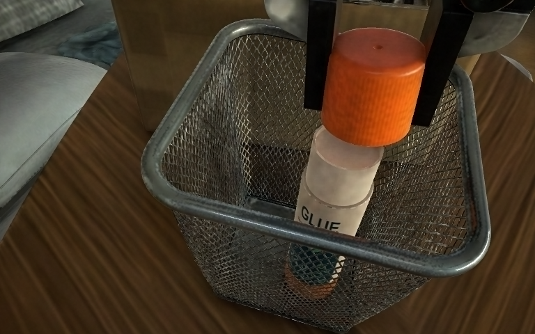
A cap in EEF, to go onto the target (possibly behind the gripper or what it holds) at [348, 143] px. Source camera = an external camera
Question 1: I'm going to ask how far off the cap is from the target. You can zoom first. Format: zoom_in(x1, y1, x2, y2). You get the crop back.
zoom_in(260, 0, 450, 190)
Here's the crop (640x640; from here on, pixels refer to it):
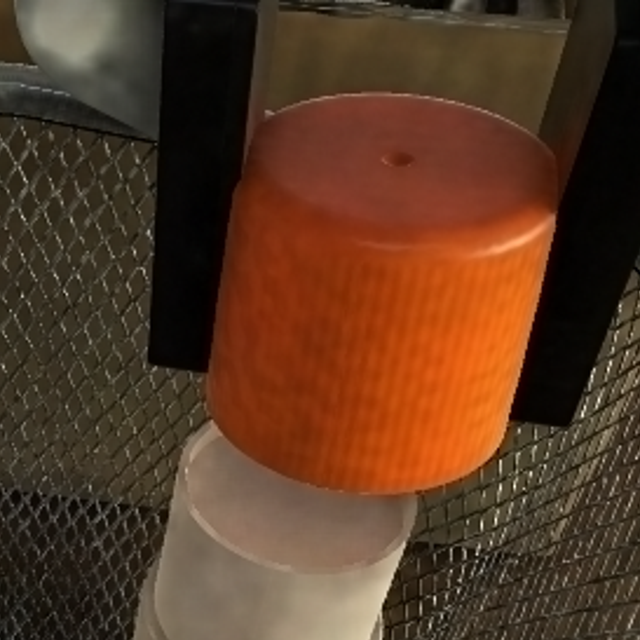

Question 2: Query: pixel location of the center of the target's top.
[297, 484]

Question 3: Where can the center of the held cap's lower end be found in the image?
[353, 401]

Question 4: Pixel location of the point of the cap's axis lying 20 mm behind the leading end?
[389, 207]

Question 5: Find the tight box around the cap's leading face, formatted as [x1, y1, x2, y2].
[206, 320, 505, 496]

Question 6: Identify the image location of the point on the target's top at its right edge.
[417, 516]

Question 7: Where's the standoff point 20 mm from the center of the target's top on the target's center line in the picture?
[342, 326]

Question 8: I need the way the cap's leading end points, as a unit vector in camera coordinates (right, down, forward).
[0.02, 0.73, 0.69]

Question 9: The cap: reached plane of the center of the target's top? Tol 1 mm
No

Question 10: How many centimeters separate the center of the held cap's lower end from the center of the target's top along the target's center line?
1.06 cm

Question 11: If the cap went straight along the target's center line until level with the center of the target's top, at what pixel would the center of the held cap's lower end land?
[328, 480]

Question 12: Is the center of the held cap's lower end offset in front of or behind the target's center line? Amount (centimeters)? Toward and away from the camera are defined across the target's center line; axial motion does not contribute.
Behind, 0.17 cm

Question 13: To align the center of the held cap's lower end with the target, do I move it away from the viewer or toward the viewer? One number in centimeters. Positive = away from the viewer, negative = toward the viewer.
-0.17

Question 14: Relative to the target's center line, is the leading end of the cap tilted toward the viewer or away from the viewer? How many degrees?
Toward, 4.3°

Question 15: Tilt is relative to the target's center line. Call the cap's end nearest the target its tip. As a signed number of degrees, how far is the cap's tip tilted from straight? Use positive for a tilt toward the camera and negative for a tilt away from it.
+4.3°

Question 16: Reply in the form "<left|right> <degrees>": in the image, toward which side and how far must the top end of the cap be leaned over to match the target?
right 5.3
